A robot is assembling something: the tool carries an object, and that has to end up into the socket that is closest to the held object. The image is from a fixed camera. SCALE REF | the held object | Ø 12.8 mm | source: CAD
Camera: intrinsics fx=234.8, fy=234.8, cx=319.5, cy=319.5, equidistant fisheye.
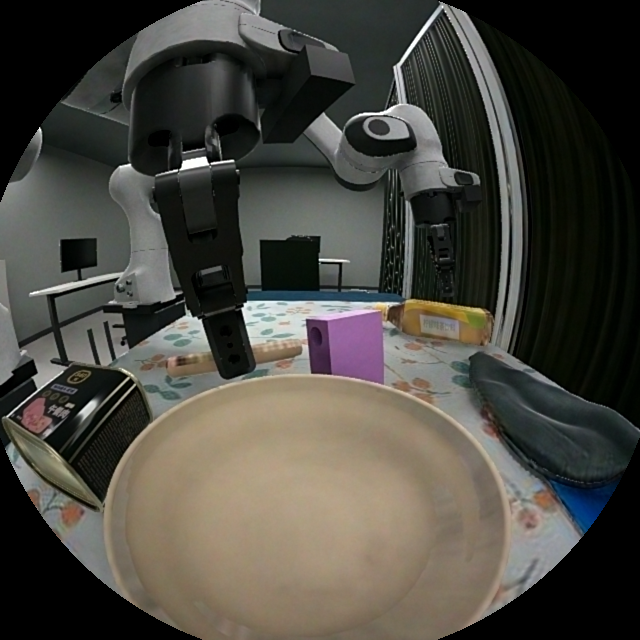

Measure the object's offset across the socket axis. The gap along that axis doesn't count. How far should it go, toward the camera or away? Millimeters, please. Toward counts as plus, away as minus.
+7.6 mm
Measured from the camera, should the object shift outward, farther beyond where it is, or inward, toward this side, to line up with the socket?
Inward
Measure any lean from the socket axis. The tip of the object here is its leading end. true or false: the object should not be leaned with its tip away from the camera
false
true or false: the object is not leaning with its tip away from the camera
true
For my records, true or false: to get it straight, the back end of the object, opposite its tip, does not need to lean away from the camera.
True
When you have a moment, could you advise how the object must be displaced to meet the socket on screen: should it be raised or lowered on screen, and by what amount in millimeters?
Raised, 3.9 mm
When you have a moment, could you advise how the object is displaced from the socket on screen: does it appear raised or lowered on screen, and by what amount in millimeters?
Lowered, 3.9 mm
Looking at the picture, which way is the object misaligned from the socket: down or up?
Down
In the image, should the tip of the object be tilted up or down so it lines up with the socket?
up
